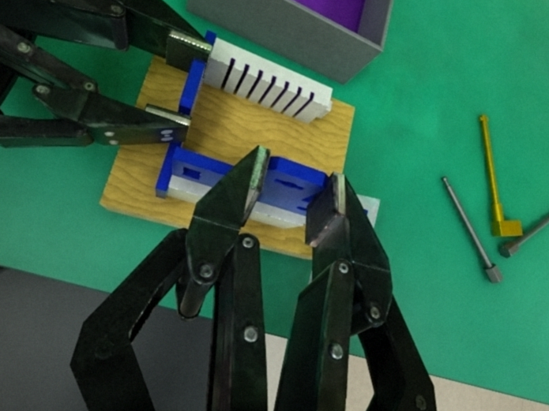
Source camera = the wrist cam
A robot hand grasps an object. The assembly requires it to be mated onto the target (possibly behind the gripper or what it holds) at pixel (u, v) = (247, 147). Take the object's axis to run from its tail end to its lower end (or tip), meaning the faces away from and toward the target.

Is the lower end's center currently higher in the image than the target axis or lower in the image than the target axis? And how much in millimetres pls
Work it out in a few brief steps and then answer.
Lower end at [261, 197], target at [247, 147]
Gap along the axis ≈ 37.2 mm
Pushed straight on, it lands at [246, 204]
Its miss has a component of 57.3 px down in the image
Scale that way ≈ 1.43 px/mm
Offset = 57.3 / 1.43 = 40.1 mm
Answer: 40.1 mm lower
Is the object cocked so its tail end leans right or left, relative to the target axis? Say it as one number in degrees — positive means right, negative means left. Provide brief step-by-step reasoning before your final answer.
Lower end at [261, 197]
50 mm back along its center line: [288, 179]
If it were straight, that would be at [293, 182]
The difference has a component of 4.2 px left
At about 2.13 px/mm, that's 4.2 / 2.13 = 2.0 mm
Its tail end leans asin(2.0 / 50) = 2° that way, so its lower end points right
Answer: -2
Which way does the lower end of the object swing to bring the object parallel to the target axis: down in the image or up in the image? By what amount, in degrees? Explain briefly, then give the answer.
Lower end at [261, 197]
50 mm back along its center line: [288, 179]
If it were straight, that would be at [293, 182]
The difference has a component of 2.5 px up in the image
At about 2.23 px/mm, that's 2.5 / 2.23 = 1.1 mm
Its tail end leans asin(1.1 / 50) = 1° that way, so its lower end points down in the image
Answer: 1 deg up
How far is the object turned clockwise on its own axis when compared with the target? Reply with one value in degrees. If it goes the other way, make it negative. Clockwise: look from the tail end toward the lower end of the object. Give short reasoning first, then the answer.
Across its lower end, its midline runs from [173, 169] to [338, 221]
Matched to the target, that would run from [173, 172] to [338, 219]
So it's rolled about 1° clockwise
Answer: 1
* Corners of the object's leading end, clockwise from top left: [175, 164], [339, 217], [337, 226], [171, 175]
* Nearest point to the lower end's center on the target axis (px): [262, 130]
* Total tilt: 3 deg
